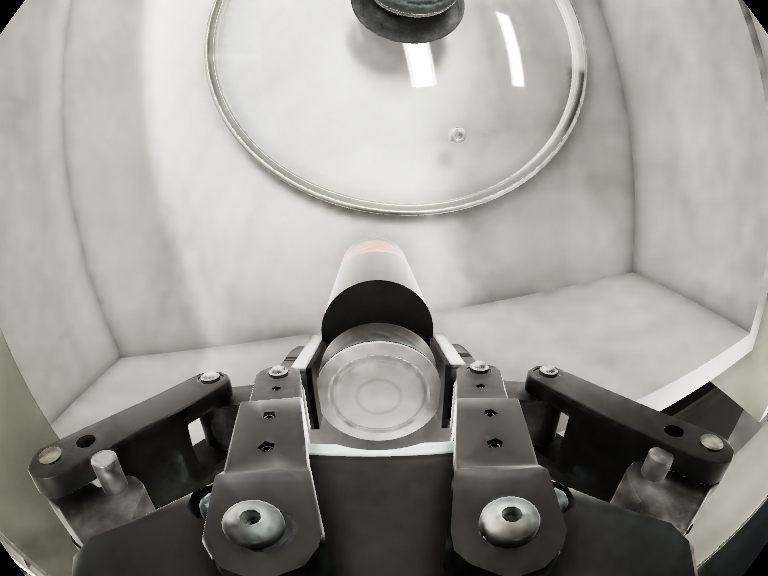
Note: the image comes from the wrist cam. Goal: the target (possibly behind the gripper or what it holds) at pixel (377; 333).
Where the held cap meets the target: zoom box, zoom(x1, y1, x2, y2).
zoom(250, 230, 500, 480)
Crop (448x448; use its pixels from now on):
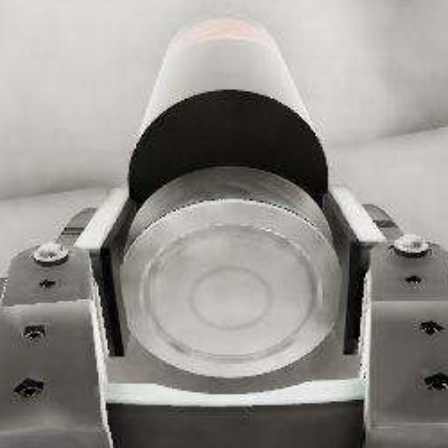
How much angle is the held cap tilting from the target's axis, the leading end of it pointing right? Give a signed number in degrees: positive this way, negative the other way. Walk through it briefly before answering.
Leading end at (229, 258)
10 mm back along its center line: (230, 290)
If it were straight, that would be at (231, 290)
The difference has a component of 0.7 px left
At about 5.6 px/mm, that's 0.7 / 5.6 = 0.1 mm
Its tail end leans asin(0.1 / 10) = 1° that way, so its leading end points right
So: 1
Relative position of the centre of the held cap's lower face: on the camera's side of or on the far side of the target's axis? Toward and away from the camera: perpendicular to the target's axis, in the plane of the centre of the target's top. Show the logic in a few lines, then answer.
Leading end at (229, 258), target at (228, 186)
Gap along the axis ≈ 8.5 mm
Pushed straight on, it lands at (228, 235)
Its miss has a component of 49.4 px away from the camera
Scale that way ≈ 4.27 px/mm
Offset = 49.4 / 4.27 = 11.6 mm
So: Far side
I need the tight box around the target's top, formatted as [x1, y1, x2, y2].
[128, 89, 329, 268]
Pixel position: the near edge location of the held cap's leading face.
(225, 166)
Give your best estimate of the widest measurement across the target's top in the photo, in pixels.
202 px
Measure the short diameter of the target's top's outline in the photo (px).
179 px
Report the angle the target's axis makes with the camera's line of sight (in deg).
27°
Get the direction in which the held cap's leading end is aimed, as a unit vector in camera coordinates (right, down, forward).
[-0.03, -0.33, 0.94]
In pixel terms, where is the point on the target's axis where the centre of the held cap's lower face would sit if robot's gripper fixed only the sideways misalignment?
(229, 207)
